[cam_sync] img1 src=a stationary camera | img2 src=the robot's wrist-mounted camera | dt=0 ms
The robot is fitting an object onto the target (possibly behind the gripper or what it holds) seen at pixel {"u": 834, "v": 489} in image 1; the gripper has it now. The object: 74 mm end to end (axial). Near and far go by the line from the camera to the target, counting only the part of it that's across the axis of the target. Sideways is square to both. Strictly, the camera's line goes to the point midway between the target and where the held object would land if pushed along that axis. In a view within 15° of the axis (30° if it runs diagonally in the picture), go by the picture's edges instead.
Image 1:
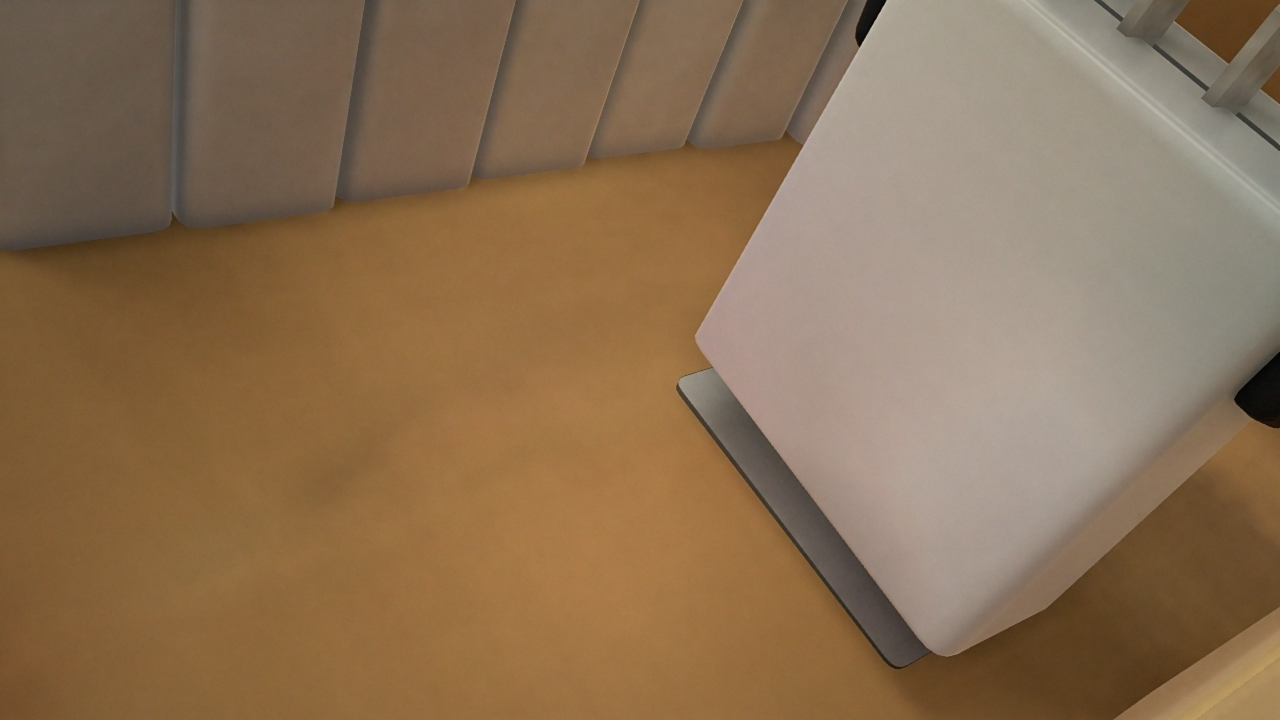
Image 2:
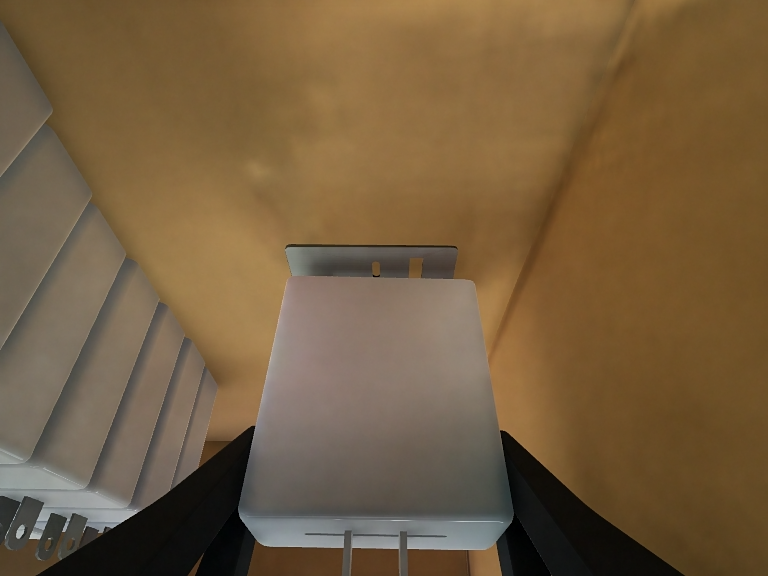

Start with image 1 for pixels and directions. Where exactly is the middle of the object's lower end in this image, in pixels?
(867, 463)
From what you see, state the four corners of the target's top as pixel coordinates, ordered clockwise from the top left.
(671, 378), (786, 342), (1008, 607), (894, 673)
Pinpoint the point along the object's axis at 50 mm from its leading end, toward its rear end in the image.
(1103, 164)
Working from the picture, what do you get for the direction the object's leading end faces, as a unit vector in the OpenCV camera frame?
[-0.37, 0.68, 0.64]
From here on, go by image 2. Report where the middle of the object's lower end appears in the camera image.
(380, 306)
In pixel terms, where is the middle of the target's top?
(371, 271)
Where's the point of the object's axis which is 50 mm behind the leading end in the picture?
(376, 476)
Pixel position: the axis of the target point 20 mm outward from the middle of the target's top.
(370, 326)
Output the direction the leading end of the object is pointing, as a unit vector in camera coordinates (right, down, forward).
[0.01, -0.74, 0.67]
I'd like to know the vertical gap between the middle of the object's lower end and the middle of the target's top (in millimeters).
11.0 mm
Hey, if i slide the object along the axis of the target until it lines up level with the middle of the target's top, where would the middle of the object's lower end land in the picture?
(381, 277)
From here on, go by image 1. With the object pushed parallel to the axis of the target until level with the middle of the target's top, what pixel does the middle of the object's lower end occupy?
(832, 510)
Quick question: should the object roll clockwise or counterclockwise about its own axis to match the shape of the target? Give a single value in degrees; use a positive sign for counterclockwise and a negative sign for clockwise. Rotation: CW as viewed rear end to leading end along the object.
1
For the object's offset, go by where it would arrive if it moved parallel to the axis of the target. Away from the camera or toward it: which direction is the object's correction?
Away from the camera.
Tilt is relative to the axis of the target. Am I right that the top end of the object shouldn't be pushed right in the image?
Yes
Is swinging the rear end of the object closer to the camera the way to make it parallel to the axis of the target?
Yes
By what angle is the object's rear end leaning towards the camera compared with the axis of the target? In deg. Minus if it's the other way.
-5
